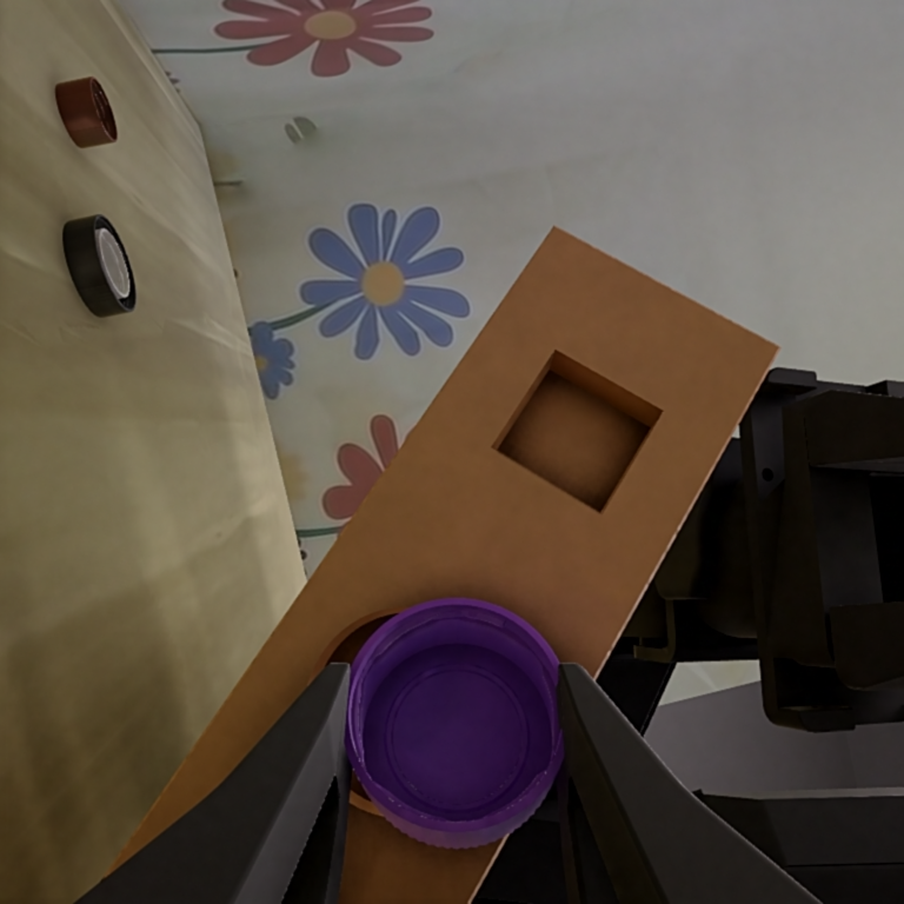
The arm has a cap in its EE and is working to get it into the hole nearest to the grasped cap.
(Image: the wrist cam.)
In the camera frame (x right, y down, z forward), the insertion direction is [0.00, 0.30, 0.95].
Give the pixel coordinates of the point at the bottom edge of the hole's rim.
[401, 818]

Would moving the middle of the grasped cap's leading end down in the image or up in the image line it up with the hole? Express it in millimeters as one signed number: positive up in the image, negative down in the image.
4

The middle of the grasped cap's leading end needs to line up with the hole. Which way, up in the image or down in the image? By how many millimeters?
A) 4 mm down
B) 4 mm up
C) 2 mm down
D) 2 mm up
B

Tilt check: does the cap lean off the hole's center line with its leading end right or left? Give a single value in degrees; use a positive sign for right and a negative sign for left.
1

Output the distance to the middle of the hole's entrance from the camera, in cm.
13.7 cm

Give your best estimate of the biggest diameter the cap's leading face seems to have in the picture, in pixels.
212 px

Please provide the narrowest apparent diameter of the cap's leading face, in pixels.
203 px

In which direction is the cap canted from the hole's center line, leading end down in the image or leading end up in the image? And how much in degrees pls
Down, 18°

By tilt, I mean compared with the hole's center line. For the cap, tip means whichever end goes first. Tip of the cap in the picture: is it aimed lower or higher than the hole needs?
lower

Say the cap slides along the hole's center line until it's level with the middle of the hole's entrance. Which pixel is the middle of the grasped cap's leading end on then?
[457, 732]

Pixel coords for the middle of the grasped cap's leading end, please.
[457, 736]

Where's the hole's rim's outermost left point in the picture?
[303, 708]

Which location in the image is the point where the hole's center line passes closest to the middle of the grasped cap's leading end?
[398, 710]

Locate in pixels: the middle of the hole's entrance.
[403, 708]
